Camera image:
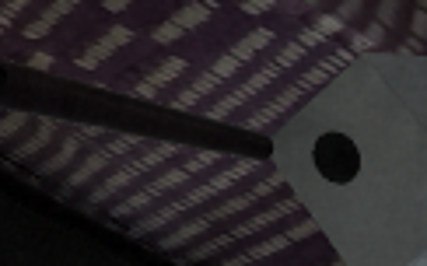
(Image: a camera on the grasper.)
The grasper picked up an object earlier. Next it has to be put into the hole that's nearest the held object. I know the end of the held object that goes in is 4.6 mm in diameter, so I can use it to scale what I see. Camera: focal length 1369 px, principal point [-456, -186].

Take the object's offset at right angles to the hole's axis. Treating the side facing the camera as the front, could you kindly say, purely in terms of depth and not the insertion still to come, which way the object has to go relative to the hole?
Toward the front
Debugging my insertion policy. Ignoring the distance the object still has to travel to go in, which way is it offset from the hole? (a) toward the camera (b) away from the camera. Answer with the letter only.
b
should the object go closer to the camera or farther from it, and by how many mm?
closer to the camera, 5.9 mm
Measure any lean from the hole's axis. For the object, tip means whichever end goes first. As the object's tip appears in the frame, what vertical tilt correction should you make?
Tip tilted up
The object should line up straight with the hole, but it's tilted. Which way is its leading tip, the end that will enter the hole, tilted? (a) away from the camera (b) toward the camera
a
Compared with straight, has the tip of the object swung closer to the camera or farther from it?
farther
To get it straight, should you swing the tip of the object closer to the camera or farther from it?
closer
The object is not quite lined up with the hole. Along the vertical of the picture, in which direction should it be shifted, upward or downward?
Downward
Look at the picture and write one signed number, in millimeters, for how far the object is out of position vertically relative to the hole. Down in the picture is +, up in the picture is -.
-1.0 mm
